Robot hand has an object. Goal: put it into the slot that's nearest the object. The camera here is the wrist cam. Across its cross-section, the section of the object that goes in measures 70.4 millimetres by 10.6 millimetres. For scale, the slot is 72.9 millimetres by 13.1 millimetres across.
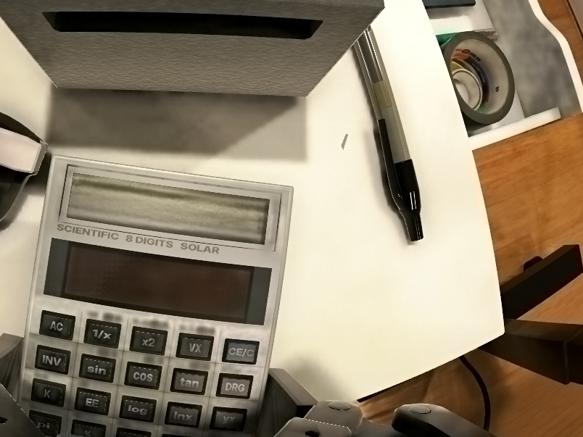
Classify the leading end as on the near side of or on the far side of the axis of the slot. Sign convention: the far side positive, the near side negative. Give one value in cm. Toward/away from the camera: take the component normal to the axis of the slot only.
2.36

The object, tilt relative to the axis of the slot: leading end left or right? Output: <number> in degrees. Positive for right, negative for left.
5

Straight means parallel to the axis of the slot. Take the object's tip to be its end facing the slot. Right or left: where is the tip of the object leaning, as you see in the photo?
right

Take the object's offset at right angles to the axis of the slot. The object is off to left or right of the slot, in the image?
Left

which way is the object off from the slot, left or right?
left

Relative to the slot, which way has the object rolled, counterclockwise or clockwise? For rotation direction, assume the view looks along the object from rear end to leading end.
Clockwise

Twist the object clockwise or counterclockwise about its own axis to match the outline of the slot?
Counterclockwise

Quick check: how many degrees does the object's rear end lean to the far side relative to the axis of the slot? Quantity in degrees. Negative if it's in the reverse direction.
-1

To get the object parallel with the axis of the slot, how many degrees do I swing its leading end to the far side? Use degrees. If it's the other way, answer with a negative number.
-1
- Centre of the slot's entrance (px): (182, 23)
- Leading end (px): (172, 173)
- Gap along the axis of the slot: 3.64 cm
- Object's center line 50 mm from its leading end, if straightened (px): (163, 343)
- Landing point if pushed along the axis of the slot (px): (177, 55)
